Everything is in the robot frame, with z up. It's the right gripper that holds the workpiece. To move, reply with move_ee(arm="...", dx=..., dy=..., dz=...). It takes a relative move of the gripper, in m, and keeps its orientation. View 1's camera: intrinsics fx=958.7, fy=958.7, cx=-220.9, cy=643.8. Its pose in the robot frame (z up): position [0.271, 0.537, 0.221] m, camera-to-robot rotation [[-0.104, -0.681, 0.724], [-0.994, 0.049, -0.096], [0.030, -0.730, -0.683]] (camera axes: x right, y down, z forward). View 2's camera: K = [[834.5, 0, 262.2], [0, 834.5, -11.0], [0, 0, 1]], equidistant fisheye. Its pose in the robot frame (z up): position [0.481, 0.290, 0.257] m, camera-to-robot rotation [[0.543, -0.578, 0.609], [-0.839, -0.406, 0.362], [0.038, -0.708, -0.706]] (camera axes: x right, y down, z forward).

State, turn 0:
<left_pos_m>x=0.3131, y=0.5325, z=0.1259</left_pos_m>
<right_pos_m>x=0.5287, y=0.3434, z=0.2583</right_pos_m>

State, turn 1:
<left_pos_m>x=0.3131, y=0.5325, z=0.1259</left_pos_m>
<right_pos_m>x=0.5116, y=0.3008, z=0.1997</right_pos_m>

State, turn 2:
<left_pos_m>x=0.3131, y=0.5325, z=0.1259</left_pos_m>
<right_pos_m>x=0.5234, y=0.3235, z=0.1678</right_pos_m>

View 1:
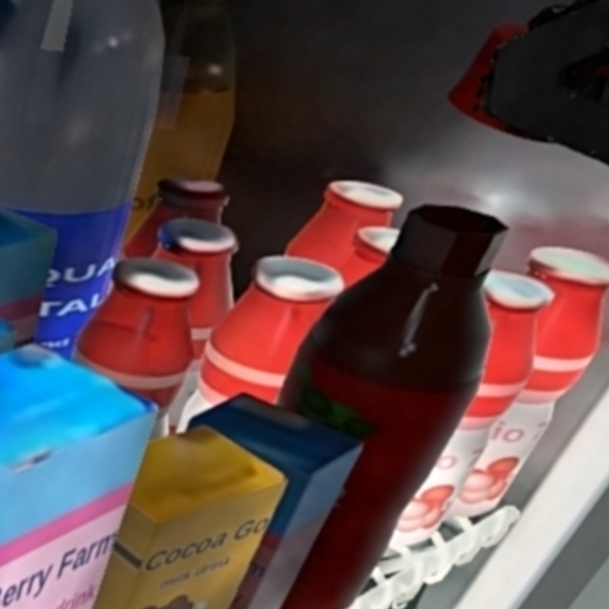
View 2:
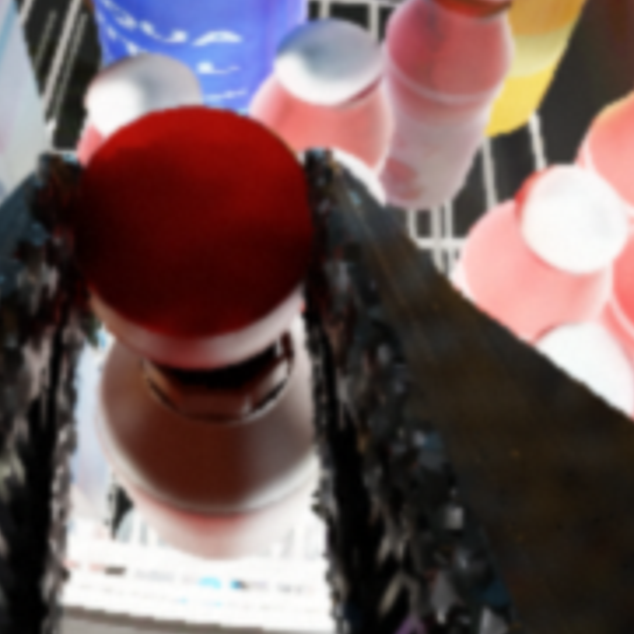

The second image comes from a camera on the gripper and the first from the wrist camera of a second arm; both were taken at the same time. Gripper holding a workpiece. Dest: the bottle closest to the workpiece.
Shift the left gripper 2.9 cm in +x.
move_ee(arm="left", dx=0.0290, dy=0.0000, dz=0.0000)

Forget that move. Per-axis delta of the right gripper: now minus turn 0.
x=-0.0053, y=-0.0199, z=-0.0905
